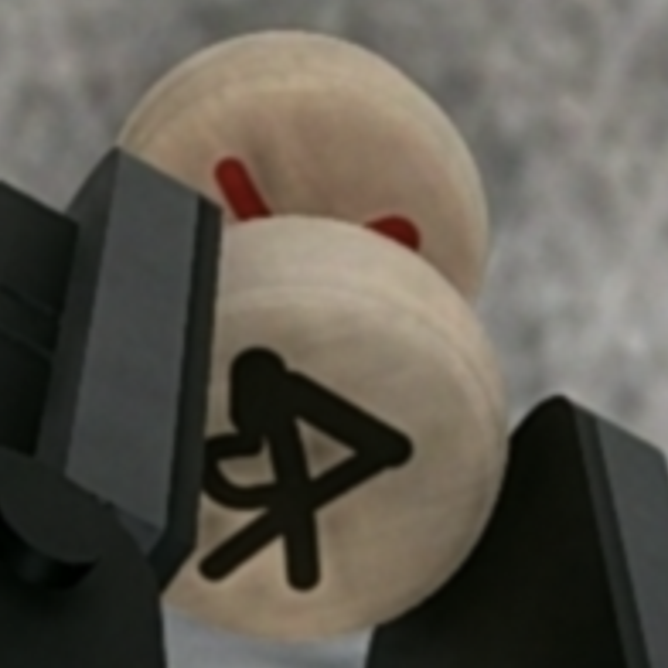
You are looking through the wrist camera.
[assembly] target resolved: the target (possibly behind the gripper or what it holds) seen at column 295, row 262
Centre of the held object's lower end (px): [292, 380]
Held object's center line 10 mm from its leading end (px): [293, 469]
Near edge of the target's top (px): [286, 80]
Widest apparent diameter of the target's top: 371 px
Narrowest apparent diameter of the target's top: 353 px
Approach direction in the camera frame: [-0.03, -0.22, 0.98]

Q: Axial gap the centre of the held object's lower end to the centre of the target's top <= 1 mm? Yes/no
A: No
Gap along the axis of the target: 6.8 mm
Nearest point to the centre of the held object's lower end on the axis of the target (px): [297, 295]
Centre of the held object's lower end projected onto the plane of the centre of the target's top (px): [291, 344]

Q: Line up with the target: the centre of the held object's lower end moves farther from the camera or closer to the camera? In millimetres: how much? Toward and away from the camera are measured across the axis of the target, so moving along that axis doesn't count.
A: Closer, 5.4 mm

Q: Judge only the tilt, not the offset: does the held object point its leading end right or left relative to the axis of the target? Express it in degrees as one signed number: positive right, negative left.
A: 1

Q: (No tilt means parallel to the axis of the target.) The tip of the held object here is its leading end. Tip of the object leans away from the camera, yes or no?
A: No
